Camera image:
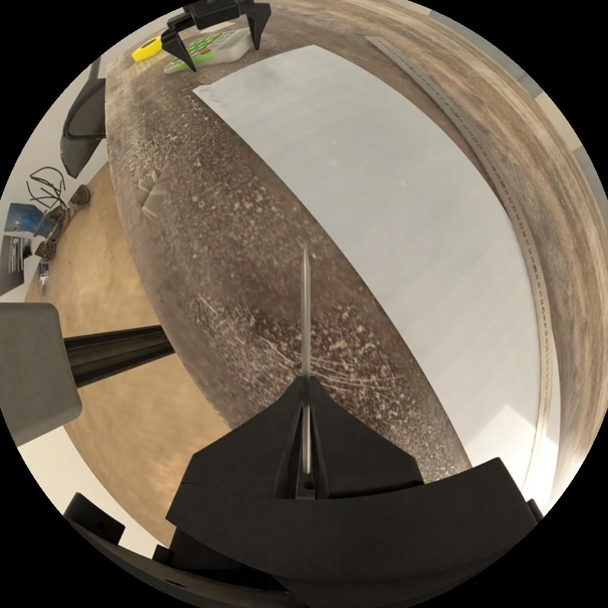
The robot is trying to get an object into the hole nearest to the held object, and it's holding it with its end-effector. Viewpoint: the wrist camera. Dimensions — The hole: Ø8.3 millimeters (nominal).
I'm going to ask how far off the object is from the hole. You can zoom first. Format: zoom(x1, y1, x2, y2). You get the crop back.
zoom(270, 420, 370, 520)
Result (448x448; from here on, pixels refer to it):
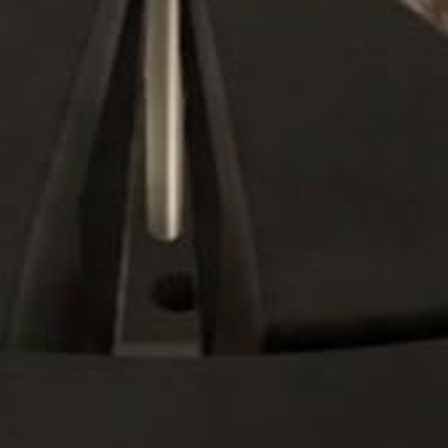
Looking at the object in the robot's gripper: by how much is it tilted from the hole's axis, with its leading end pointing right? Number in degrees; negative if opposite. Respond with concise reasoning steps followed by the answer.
Leading end at (164, 232)
30 mm back along its center line: (164, 67)
If it were straight, that would be at (159, 66)
The difference has a component of 4.4 px right
At about 8.1 px/mm, that's 4.4 / 8.1 = 0.5 mm
Its back end leans asin(0.5 / 30) = 1° that way, so its leading end points left
Answer: -1
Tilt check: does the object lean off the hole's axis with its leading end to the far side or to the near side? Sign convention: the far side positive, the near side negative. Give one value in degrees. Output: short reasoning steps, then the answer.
Leading end at (164, 232)
30 mm back along its center line: (164, 67)
If it were straight, that would be at (159, 66)
The difference has a component of 1.2 px to the near side
At about 4.24 px/mm, that's 1.2 / 4.24 = 0.3 mm
Its back end leans asin(0.3 / 30) = 1° that way, so its leading end points to the far side
Answer: +1
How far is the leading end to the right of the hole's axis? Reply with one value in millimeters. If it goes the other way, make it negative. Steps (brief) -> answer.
Leading end at (164, 232), hole at (180, 292)
Gap along the axis ≈ 6.0 mm
Pushed straight in, it lands at (165, 260)
Its miss has a component of 13.5 px left
Scale that way ≈ 7.35 px/mm
Offset = 13.5 / 7.35 = 1.8 mm
Answer: -1.8
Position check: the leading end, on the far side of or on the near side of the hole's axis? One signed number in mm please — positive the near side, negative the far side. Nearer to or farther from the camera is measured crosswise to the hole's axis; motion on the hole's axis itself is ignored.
-6.7
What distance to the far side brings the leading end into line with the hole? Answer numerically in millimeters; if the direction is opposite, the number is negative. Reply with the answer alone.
-6.7
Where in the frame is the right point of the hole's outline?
(211, 290)
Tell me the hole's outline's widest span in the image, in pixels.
61 px
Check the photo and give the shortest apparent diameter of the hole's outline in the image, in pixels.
40 px
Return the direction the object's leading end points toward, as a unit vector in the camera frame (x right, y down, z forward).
[0.01, 1.00, 0.01]
